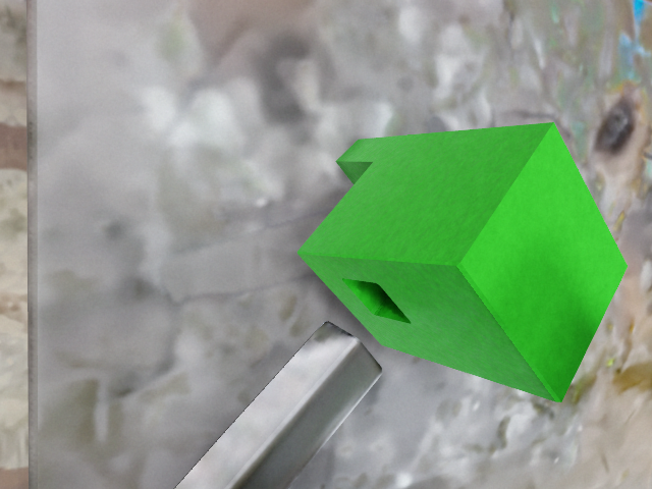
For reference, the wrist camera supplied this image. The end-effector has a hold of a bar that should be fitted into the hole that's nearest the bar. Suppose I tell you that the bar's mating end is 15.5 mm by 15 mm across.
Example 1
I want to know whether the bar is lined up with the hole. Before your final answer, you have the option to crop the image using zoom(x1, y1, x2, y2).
zoom(150, 129, 510, 489)
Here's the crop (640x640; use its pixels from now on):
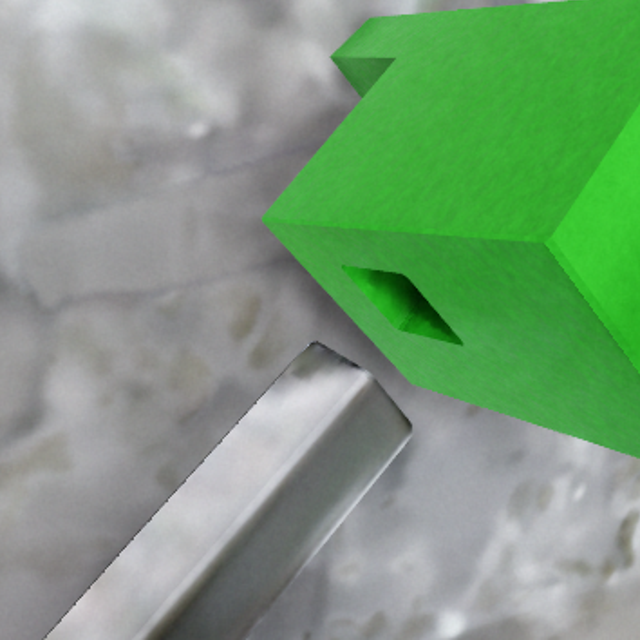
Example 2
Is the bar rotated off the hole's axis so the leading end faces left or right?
right
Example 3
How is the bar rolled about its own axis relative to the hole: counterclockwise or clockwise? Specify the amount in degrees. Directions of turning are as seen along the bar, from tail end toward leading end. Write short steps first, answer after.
Across its leading end, its midline runs from (339, 352) to (388, 411)
Matched to the hole, that would run from (336, 350) to (391, 413)
So it's rolled about 8° clockwise
Answer: 8 degrees clockwise
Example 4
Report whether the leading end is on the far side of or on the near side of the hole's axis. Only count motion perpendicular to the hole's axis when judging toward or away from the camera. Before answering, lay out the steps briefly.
Leading end at (364, 382), hole at (400, 304)
Gap along the axis ≈ 13.7 mm
Pushed straight in, it lands at (415, 311)
Its miss has a component of 2.9 px to the near side
Scale that way ≈ 2.11 px/mm
Offset = 2.9 / 2.11 = 1.4 mm
Answer: near side
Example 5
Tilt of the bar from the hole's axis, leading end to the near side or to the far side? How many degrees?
4 degrees to the near side
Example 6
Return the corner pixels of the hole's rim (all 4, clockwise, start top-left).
(338, 264), (405, 274), (466, 346), (396, 329)
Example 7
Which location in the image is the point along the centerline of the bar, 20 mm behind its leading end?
(273, 488)
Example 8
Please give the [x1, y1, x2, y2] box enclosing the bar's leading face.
[311, 335, 419, 431]
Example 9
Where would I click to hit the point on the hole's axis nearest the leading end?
(350, 374)
